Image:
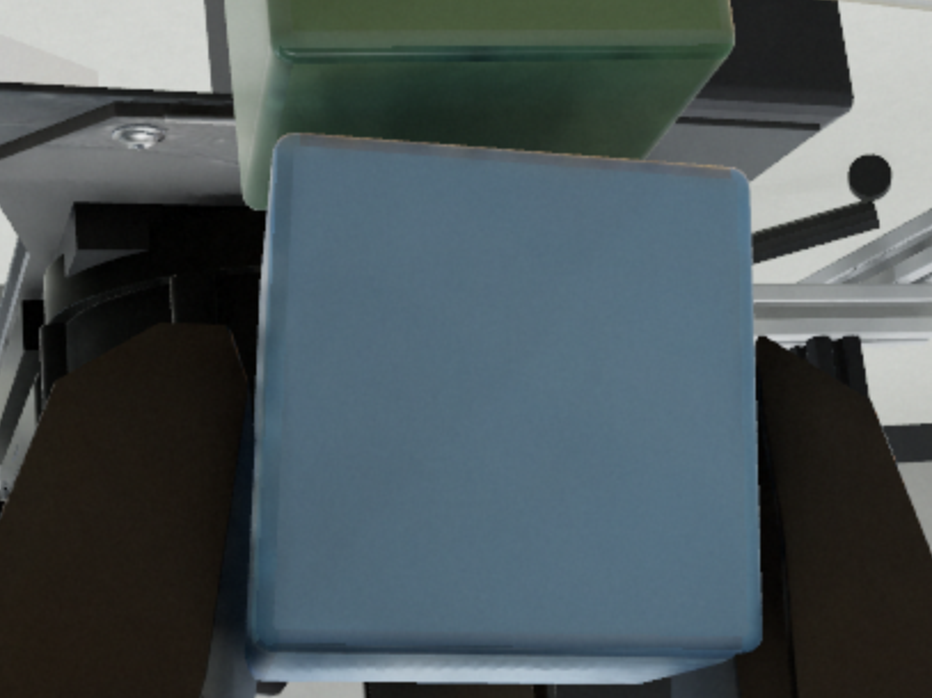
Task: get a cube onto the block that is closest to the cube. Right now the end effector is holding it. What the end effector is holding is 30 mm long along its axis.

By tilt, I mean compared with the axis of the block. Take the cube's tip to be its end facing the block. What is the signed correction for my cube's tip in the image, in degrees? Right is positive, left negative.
-7°

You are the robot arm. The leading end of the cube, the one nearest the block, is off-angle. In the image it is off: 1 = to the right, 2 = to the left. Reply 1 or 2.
1

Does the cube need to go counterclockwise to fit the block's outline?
No

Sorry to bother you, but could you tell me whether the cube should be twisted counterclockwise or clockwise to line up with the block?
Clockwise

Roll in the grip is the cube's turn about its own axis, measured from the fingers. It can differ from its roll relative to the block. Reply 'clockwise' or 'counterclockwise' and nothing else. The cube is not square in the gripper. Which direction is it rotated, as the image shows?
clockwise

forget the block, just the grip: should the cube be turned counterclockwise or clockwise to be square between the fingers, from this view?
counterclockwise

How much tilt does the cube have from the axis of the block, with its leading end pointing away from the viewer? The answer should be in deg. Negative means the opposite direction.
1

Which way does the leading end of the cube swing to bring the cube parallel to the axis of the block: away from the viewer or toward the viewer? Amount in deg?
1° toward

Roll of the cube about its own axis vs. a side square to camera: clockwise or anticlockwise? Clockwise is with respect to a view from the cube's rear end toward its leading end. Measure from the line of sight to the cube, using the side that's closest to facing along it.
clockwise

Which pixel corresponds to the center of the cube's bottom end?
(486, 220)

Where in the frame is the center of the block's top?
(473, 139)

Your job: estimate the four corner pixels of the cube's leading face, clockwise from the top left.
(272, 124), (755, 163), (645, 291), (261, 267)

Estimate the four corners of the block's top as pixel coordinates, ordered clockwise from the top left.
(271, 54), (746, 49), (620, 202), (240, 216)

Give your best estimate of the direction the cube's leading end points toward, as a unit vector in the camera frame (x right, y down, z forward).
[0.00, -0.97, 0.24]

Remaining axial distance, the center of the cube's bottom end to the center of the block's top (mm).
5.8 mm

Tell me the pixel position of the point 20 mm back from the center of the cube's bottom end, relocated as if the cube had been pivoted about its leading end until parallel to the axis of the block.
(520, 512)

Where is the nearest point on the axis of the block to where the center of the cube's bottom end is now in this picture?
(482, 220)

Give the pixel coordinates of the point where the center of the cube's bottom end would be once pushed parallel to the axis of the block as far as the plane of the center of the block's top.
(476, 139)

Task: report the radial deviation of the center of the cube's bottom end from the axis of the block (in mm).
0.2
